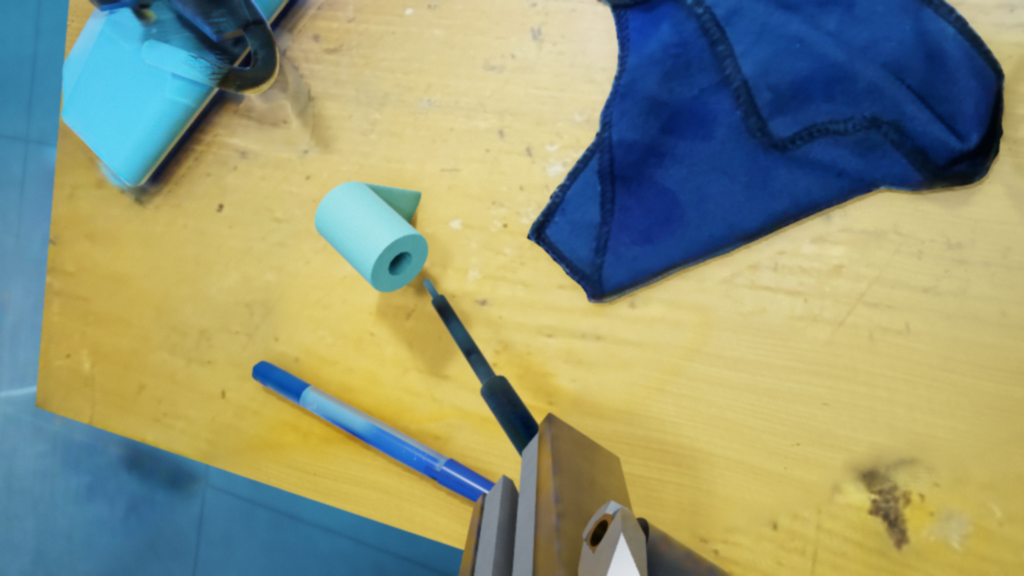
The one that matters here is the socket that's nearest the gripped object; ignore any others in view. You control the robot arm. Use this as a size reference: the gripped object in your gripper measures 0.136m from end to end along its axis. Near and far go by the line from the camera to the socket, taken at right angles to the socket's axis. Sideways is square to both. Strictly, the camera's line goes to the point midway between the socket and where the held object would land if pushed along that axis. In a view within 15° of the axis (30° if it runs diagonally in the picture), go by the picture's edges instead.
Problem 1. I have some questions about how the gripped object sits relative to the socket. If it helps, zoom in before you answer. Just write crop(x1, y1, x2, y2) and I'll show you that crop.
crop(360, 200, 510, 350)
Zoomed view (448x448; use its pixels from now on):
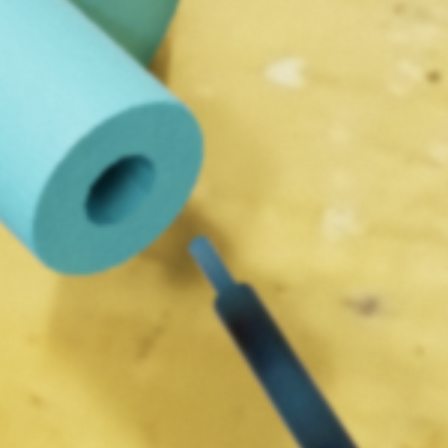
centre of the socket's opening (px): (120, 190)
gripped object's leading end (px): (198, 245)
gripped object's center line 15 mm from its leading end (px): (258, 335)
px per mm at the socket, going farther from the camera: 5.4
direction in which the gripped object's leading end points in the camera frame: [-0.47, -0.61, 0.64]
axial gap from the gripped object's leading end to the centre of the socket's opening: 16 mm
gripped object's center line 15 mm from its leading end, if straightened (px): (289, 329)
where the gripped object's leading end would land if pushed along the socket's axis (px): (107, 159)

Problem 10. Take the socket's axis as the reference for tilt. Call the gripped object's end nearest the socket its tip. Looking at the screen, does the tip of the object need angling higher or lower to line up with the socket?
Lower

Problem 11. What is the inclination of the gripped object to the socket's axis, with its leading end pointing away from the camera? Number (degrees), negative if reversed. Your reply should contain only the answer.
+11

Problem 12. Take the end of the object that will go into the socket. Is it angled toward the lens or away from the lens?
Away from the lens

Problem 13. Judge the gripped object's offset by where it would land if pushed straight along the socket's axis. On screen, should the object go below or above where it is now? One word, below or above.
below

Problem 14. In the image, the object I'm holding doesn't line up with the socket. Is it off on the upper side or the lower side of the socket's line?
upper

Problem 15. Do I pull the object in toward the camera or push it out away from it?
Push it out away from the camera, 6 mm.
